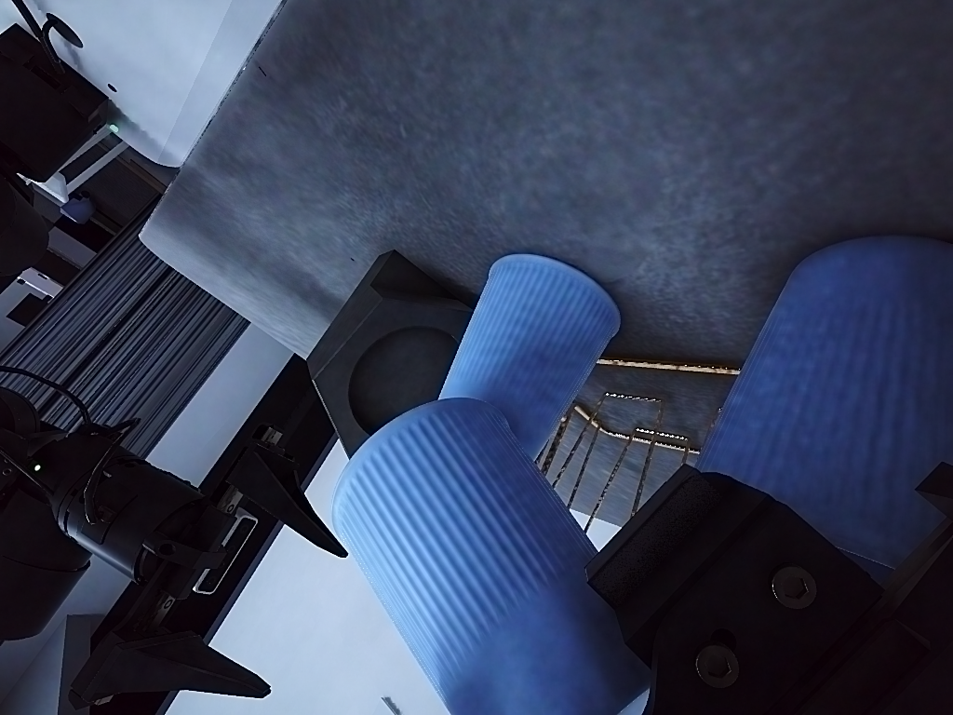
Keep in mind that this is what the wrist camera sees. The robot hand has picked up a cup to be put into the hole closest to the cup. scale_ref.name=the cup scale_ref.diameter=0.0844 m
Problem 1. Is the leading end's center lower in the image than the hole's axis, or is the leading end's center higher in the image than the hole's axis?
higher
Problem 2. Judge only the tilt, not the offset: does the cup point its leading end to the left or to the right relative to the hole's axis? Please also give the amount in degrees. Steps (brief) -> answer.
Leading end at [428, 478]
50 mm back along its center line: [491, 573]
If it were straight, that would be at [474, 561]
The difference has a component of 19.8 px to the right
At about 2.79 px/mm, that's 19.8 / 2.79 = 7.1 mm
Its tail end leans asin(7.1 / 50) = 8° that way, so its leading end points to the left
Answer: 8 degrees left
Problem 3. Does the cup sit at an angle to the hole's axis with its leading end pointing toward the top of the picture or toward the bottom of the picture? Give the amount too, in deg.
11 degrees up
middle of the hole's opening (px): [414, 387]
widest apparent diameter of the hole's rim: 131 px
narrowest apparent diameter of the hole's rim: 113 px
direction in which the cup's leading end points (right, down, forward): [-0.52, -0.48, 0.71]
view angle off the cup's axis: 52 degrees
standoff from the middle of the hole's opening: 112.3 mm
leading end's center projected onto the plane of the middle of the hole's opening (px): [373, 379]
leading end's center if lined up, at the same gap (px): [484, 483]
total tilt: 14 degrees
